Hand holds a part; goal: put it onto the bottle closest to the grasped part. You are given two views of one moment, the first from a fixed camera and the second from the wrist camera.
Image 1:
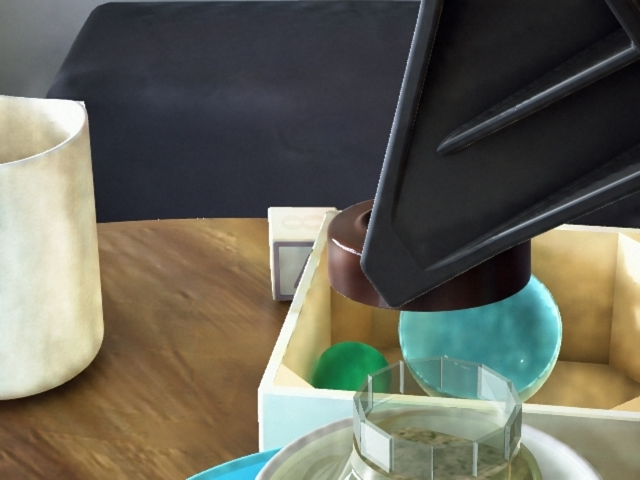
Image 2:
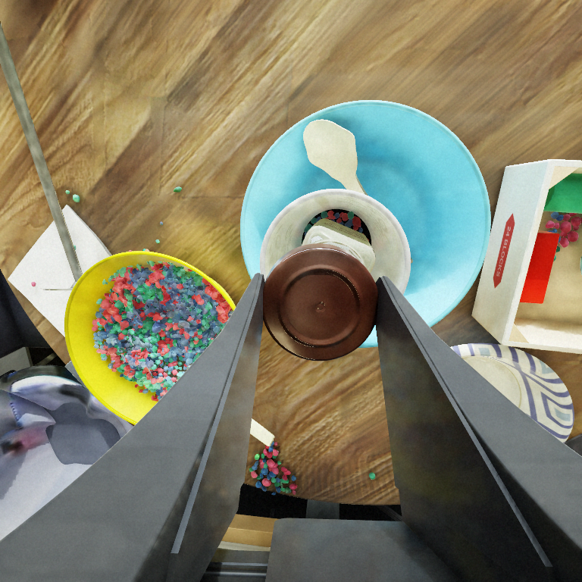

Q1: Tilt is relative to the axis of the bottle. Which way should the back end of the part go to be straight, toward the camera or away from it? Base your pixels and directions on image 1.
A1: Toward the camera, by 8°.
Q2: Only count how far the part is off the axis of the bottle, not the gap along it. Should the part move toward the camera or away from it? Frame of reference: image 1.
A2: away
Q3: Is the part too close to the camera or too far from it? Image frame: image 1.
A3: Too close
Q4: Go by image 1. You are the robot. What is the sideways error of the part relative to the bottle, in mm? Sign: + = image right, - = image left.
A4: -2.3 mm
